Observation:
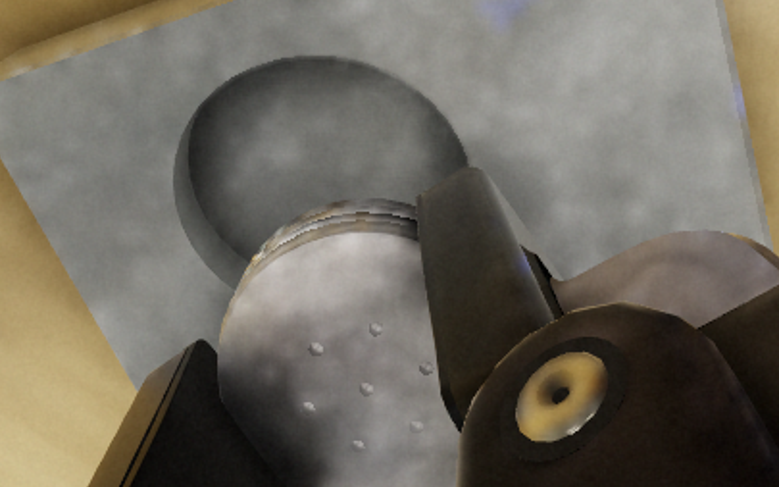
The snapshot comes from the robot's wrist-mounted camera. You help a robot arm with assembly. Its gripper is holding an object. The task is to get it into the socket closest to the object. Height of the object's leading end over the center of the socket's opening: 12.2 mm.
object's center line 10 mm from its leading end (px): (367, 385)
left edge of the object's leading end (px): (231, 312)
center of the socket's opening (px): (321, 197)
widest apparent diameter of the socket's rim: 301 px
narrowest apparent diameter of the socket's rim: 262 px
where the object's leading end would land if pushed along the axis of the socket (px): (376, 266)
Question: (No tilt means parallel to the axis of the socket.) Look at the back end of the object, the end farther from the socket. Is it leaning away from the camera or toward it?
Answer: Toward it
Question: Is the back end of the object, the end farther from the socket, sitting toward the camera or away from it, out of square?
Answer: Toward the camera
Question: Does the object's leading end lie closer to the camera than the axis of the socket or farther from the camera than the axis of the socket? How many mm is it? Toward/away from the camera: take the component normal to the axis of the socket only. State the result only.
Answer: farther, 8.6 mm
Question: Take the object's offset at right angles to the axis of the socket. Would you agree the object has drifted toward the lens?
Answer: No
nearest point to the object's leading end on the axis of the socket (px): (307, 258)
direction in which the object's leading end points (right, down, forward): [0.06, -0.15, 0.99]
